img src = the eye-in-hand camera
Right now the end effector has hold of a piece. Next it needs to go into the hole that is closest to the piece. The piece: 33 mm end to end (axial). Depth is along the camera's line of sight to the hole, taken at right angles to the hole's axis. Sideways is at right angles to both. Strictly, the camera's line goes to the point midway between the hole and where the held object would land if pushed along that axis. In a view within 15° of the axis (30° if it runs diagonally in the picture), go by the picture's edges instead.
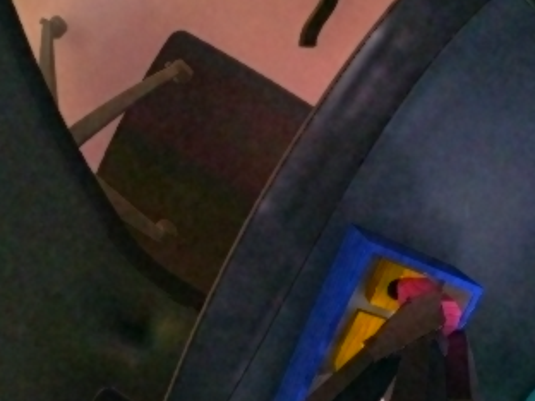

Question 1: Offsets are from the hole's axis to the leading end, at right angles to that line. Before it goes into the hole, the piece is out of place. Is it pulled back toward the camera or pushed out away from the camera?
Pulled back
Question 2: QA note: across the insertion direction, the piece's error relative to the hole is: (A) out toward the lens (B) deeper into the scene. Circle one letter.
A
